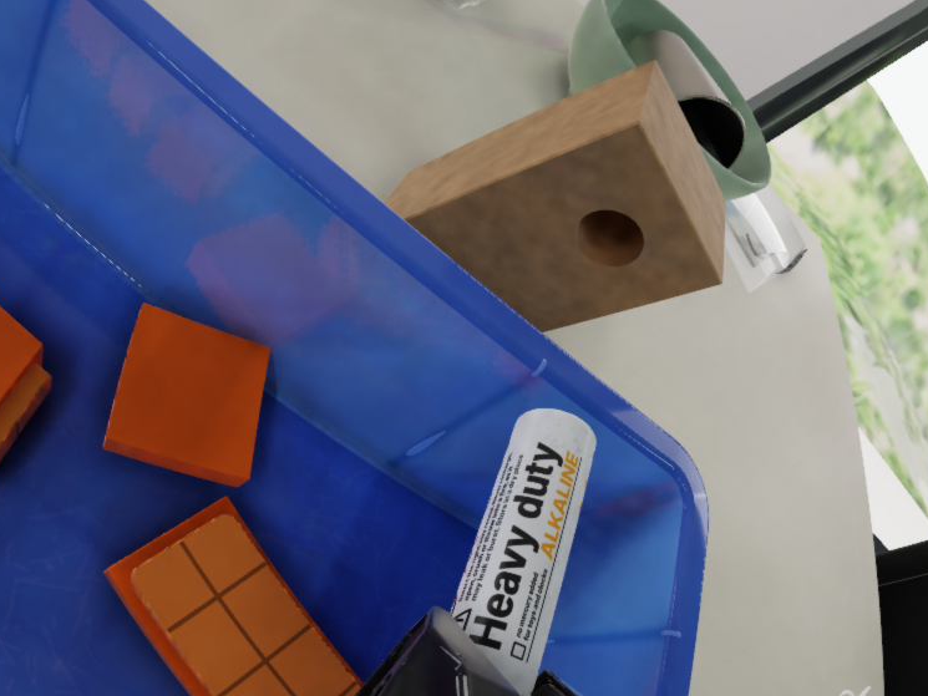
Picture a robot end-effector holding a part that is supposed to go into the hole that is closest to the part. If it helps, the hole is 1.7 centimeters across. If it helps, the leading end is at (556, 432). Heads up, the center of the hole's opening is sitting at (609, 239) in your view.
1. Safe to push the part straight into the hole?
No. Shift the part 4.7 mm away from the camera. Then slide it straight in.
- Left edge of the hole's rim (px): (575, 229)
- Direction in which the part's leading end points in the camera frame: [0.24, -0.63, 0.74]
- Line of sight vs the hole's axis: 37°
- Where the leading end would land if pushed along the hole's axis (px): (615, 224)
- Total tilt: 0°
